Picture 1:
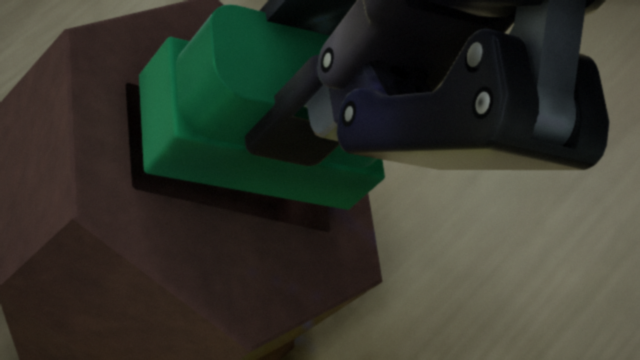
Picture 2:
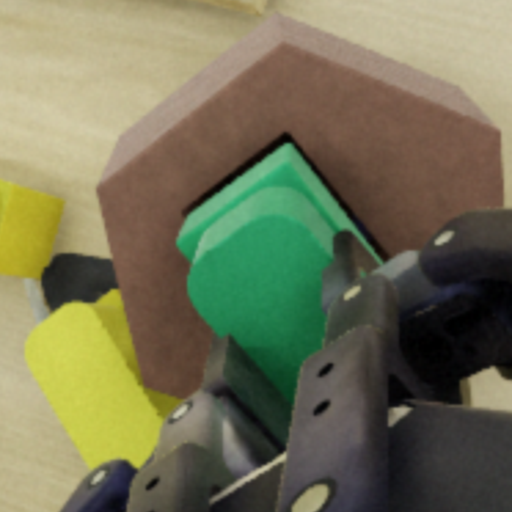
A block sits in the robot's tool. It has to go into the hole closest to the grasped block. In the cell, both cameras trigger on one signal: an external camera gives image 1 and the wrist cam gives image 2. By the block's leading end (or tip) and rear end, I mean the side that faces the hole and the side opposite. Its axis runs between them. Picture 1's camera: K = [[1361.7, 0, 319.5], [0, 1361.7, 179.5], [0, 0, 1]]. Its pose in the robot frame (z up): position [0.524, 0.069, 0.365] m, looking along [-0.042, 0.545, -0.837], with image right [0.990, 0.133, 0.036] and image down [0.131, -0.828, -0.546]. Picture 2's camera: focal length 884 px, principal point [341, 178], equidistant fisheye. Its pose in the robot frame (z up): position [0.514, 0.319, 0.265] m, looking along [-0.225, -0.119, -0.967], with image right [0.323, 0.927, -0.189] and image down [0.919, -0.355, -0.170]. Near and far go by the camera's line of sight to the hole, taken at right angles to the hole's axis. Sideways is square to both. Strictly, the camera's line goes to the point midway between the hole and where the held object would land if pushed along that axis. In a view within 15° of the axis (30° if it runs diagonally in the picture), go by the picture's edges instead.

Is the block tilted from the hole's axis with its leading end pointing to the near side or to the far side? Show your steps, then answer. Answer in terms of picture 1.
Leading end at [246, 142]
10 mm back along its center line: [264, 124]
If it were straight, that would be at [267, 125]
The difference has a component of 2.0 px to the near side
At about 2.5 px/mm, that's 2.0 / 2.5 = 0.8 mm
Its rear end leans asin(0.8 / 10) = 5° that way, so its leading end points to the far side
Answer: far side
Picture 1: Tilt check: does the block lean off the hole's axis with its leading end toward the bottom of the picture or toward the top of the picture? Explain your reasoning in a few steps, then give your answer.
Leading end at [246, 142]
10 mm back along its center line: [264, 124]
If it were straight, that would be at [267, 125]
The difference has a component of 2.7 px toward the top of the picture
At about 3.72 px/mm, that's 2.7 / 3.72 = 0.7 mm
Its rear end leans asin(0.7 / 10) = 4° that way, so its leading end points toward the bottom of the picture
Answer: down
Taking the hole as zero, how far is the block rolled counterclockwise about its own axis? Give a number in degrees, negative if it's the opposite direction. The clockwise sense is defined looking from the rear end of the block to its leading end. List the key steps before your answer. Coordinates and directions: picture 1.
Across its leading end, its midline runs from [141, 121] to [344, 162]
Matched to the hole, that would run from [141, 123] to [344, 160]
So it's rolled about 1° clockwise
Answer: -1
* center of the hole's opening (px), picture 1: [230, 159]
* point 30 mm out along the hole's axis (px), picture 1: [292, 107]
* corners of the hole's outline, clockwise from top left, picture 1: [125, 81], [316, 134], [330, 233], [132, 188]
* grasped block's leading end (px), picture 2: [316, 280]
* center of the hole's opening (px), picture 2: [314, 267]
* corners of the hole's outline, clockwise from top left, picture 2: [179, 212], [286, 130], [439, 316], [338, 386]
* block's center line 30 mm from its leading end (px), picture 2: [317, 333]
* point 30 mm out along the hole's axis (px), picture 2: [324, 325]
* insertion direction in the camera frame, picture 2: [-0.10, -0.34, 0.94]
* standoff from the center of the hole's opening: 9.1 mm
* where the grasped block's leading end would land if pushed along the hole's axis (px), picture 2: [313, 264]
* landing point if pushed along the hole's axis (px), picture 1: [228, 158]
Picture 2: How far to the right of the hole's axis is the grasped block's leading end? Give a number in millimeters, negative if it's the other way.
0.0
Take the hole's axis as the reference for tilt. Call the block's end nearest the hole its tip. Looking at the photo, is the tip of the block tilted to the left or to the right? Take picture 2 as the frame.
To the right.
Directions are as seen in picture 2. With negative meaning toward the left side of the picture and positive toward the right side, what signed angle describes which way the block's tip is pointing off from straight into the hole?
+3°
